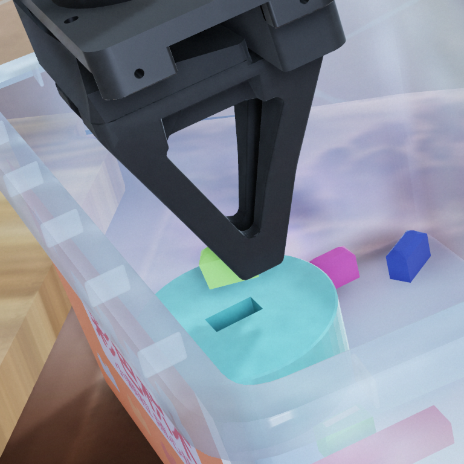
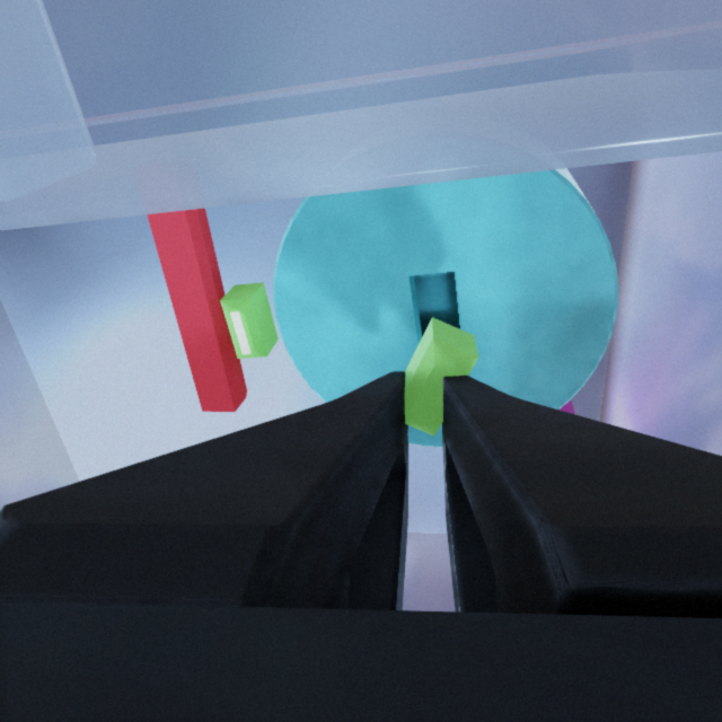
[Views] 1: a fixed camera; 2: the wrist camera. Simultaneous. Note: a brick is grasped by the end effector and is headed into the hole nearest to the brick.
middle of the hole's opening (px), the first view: [233, 314]
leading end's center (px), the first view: [235, 275]
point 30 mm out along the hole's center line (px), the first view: [212, 236]
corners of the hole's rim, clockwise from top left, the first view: [204, 319], [250, 296], [263, 308], [216, 332]
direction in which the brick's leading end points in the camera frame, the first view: [0.34, 0.80, 0.49]
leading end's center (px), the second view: [433, 364]
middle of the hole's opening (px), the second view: [436, 314]
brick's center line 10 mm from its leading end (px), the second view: [433, 389]
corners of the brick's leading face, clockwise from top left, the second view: [432, 317], [474, 335], [433, 409], [394, 392]
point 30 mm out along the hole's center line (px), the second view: [423, 399]
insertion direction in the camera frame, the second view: [0.17, -0.50, 0.85]
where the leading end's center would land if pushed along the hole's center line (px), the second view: [437, 331]
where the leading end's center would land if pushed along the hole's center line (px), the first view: [244, 309]
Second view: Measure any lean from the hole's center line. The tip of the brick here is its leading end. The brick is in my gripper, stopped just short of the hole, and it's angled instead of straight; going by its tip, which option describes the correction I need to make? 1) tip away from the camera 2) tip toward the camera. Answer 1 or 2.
2
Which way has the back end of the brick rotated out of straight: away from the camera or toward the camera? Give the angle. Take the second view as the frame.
Toward the camera, 7°
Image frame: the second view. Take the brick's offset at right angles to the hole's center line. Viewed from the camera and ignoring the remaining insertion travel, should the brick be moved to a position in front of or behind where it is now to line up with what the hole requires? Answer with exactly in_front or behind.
in_front
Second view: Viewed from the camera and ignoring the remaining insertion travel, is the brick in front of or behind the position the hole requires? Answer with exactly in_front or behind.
behind
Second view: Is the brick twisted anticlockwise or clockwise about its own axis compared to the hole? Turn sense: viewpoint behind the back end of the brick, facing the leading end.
clockwise
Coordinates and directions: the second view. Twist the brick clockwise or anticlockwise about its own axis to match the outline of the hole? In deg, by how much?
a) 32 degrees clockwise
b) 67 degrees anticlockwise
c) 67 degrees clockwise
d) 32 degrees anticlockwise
d
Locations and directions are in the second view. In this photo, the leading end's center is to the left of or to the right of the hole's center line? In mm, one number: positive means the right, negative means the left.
+0.7
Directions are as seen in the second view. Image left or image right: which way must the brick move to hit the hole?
Image left
